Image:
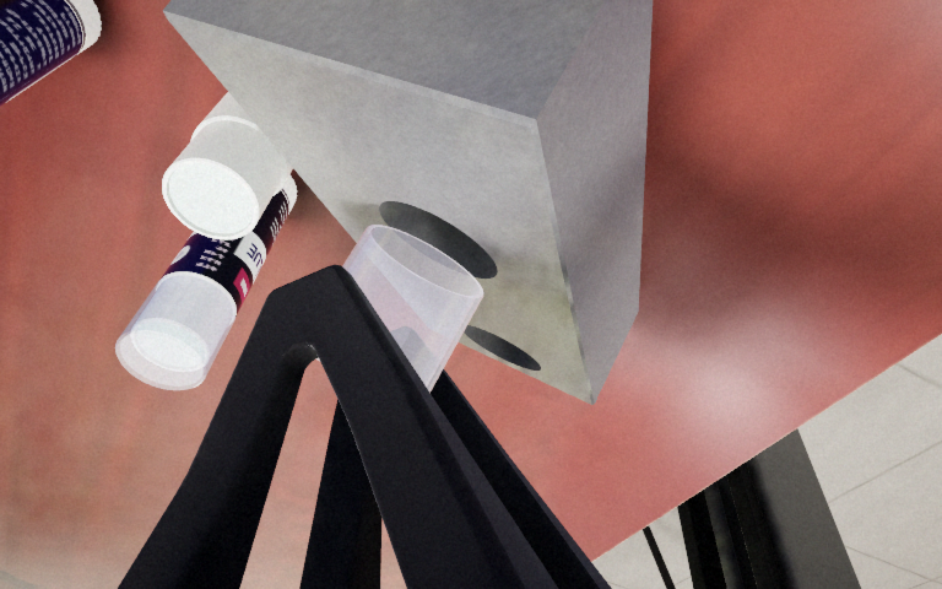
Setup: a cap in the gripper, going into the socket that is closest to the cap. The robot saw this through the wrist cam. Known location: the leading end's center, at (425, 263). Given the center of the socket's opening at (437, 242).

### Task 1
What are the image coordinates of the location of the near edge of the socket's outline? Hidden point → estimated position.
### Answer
(449, 223)
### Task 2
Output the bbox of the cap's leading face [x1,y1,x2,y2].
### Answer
[366, 223, 484, 298]
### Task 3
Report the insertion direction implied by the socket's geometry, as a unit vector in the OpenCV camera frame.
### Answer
[0.47, -0.85, 0.25]
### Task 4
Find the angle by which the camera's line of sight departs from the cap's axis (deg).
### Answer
76°
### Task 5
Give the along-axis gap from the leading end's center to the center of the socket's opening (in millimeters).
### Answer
5 mm
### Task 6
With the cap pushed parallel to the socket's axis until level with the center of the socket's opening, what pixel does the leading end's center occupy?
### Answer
(438, 239)
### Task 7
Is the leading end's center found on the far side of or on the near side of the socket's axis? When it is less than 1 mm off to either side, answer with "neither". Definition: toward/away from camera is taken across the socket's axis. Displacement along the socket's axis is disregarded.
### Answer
Near side
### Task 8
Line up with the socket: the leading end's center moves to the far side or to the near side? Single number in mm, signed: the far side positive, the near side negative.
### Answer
2
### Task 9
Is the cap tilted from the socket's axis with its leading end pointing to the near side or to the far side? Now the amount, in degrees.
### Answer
0°
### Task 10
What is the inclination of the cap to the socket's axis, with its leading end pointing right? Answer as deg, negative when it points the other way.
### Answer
0
